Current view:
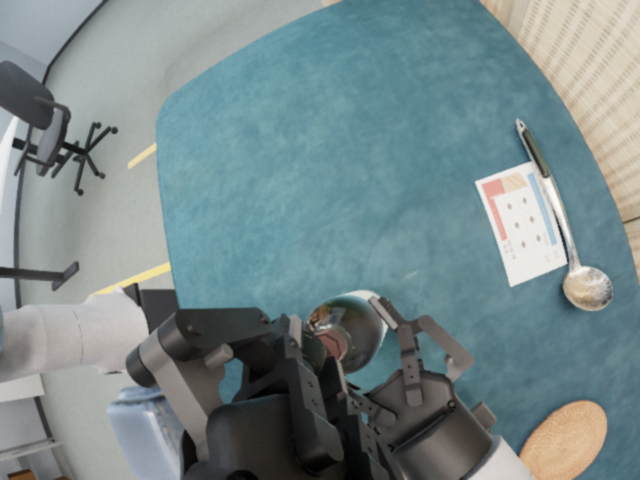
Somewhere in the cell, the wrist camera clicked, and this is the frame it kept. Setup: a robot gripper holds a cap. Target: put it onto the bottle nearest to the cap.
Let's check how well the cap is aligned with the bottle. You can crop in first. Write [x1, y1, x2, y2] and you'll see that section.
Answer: [270, 300, 390, 420]
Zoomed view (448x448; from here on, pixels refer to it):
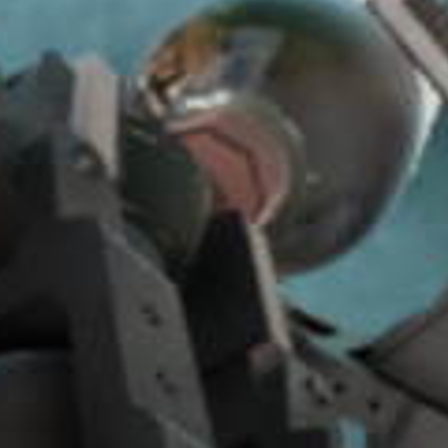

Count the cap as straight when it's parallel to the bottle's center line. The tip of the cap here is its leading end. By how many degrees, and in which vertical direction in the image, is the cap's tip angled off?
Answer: 27° up

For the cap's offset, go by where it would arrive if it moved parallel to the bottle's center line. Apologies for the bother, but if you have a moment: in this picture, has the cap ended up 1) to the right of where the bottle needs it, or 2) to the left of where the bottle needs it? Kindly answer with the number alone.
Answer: 2

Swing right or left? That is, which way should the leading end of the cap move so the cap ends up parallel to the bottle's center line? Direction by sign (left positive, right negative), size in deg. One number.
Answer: -2

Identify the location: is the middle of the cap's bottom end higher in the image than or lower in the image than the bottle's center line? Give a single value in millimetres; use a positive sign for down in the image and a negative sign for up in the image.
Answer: -5.1
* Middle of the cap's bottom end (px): (121, 181)
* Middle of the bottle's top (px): (197, 191)
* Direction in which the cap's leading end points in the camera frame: [0.23, -0.34, 0.91]
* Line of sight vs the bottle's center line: 22°
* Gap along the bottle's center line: 16.8 mm
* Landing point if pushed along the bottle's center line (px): (155, 160)
